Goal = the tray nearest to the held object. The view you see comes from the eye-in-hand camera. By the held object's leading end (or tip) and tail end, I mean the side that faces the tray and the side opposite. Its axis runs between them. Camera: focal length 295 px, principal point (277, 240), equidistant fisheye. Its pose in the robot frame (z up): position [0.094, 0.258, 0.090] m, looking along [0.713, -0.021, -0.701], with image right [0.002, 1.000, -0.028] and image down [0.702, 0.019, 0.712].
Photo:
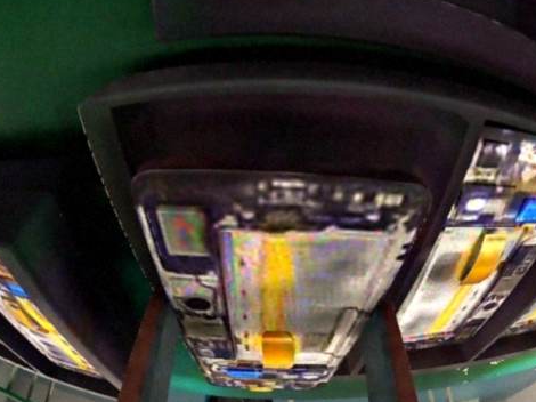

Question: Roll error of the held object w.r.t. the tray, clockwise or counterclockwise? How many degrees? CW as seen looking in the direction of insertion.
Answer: 3.5° clockwise
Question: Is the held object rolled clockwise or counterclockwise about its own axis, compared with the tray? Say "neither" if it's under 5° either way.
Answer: neither
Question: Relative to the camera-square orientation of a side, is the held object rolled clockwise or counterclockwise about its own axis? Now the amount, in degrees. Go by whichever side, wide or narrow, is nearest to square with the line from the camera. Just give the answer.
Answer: 2.1° clockwise
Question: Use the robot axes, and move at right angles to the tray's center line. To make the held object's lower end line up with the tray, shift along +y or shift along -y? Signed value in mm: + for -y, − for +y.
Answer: -6.1
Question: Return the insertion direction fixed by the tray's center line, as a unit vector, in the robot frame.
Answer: [0.00, 0.00, -1.00]
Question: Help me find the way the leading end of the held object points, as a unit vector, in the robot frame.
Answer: [0.00, -0.03, -1.00]
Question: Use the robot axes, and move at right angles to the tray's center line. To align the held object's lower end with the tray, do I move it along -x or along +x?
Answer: -x
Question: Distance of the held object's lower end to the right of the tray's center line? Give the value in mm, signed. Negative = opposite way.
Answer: -6.0
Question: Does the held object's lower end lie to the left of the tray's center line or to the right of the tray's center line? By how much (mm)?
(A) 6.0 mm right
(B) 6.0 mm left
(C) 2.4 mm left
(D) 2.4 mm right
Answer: B
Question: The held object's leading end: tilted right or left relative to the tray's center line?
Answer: Left
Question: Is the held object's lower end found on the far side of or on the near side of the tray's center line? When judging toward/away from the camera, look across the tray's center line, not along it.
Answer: Far side
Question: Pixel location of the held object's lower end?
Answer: (271, 326)
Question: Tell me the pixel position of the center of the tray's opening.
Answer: (286, 309)
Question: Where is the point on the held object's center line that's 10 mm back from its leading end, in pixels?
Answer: (271, 348)
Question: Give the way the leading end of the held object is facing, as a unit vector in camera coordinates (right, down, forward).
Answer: [0.00, -0.71, 0.70]
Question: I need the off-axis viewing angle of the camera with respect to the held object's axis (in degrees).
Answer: 62.2
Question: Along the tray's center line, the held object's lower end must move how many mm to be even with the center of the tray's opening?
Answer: 4.5 mm
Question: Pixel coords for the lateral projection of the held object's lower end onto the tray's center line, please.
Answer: (286, 319)
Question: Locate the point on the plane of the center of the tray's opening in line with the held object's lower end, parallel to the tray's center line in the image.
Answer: (271, 317)
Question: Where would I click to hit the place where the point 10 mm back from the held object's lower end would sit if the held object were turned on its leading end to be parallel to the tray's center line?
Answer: (270, 348)
